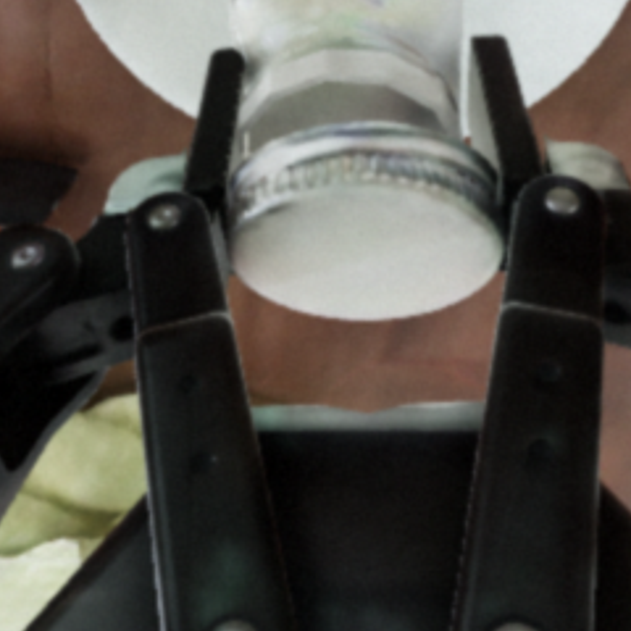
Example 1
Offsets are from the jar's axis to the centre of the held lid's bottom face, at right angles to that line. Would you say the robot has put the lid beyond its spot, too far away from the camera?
Yes

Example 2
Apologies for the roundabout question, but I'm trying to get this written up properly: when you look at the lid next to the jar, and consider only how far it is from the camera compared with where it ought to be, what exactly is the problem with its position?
It's too far from the camera

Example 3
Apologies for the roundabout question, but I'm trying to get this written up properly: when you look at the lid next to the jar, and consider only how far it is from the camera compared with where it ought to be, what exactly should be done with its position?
Move it closer to the camera

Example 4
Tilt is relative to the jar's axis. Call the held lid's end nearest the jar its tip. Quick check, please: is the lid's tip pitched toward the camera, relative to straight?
Yes

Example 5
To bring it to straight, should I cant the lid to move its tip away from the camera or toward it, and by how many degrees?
Tip away from the camera, 10.5°

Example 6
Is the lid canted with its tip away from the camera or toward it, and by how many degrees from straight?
Tip toward the camera, 10.5°

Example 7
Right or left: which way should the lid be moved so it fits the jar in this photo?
left

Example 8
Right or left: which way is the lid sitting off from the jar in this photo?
right

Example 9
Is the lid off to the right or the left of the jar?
It's off to the right.
